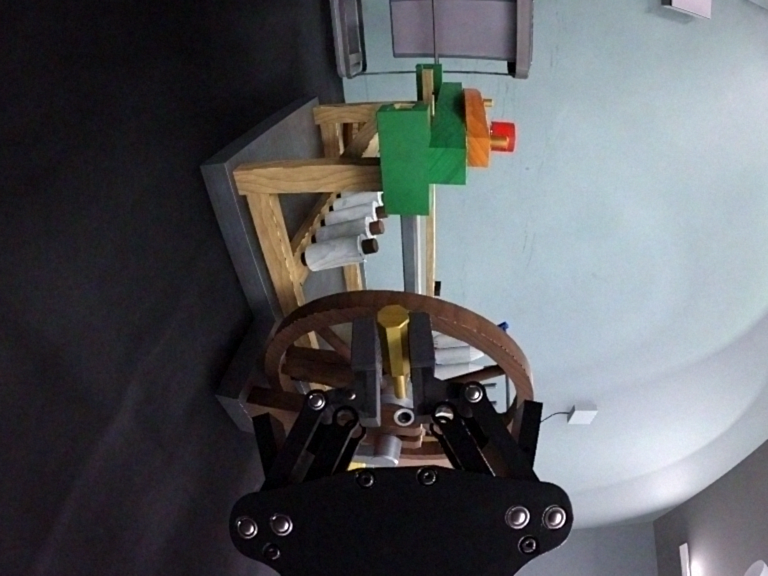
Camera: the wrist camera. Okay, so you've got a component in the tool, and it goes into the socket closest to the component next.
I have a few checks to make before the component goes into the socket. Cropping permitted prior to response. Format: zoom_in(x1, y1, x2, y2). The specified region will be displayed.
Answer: zoom_in(350, 330, 470, 450)
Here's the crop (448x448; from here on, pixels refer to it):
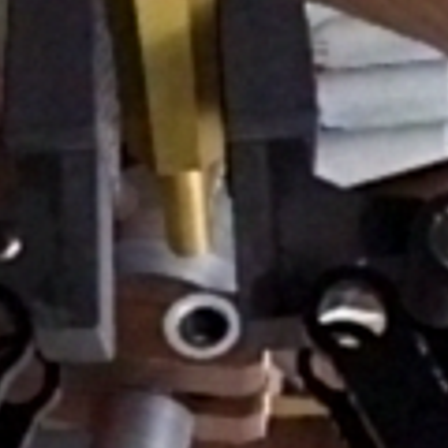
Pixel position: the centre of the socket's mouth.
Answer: (202, 325)
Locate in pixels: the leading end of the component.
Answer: (189, 243)
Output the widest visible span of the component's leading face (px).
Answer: 46
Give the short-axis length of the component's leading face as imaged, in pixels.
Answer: 38
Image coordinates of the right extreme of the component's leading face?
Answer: (212, 240)
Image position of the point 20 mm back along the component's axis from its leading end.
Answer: (178, 133)
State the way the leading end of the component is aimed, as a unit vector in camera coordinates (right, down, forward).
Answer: [0.09, 0.75, 0.65]
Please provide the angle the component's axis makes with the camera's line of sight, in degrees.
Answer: 32.6
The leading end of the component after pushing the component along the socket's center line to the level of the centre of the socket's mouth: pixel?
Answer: (201, 342)
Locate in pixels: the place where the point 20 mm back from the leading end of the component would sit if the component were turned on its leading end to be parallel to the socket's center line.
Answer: (176, 131)
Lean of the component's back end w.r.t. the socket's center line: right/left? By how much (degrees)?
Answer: 0.6° right
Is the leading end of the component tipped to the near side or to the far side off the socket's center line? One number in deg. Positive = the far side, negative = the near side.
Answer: +0.8
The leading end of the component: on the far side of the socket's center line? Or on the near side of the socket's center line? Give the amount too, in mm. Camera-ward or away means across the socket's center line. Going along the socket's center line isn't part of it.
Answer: 2.4 mm to the near side
